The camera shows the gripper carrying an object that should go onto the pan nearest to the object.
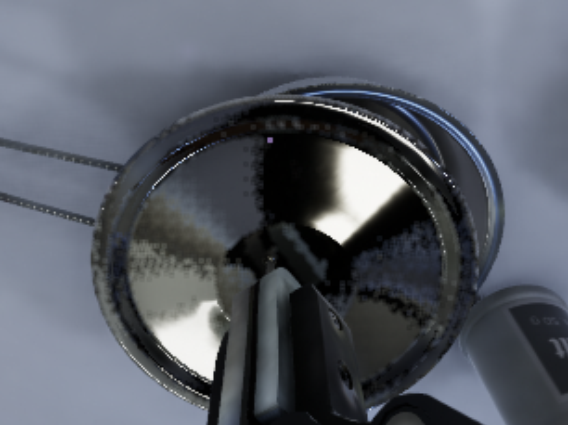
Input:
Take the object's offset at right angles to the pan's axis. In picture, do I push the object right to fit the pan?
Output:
Yes

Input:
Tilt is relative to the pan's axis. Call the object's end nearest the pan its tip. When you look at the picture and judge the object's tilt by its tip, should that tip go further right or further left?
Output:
The tip should go further left.

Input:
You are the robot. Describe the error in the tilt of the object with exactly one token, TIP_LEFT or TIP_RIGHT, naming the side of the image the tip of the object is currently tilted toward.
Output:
TIP_RIGHT

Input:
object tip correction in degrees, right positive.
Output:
-3

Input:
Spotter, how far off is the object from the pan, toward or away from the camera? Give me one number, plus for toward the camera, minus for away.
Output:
+4 mm

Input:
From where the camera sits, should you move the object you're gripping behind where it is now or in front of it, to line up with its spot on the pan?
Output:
Behind

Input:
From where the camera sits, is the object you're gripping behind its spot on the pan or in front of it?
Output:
In front

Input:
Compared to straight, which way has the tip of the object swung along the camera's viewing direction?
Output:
Away from the camera

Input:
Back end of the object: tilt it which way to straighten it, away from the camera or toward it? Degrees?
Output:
Away from the camera, 7°
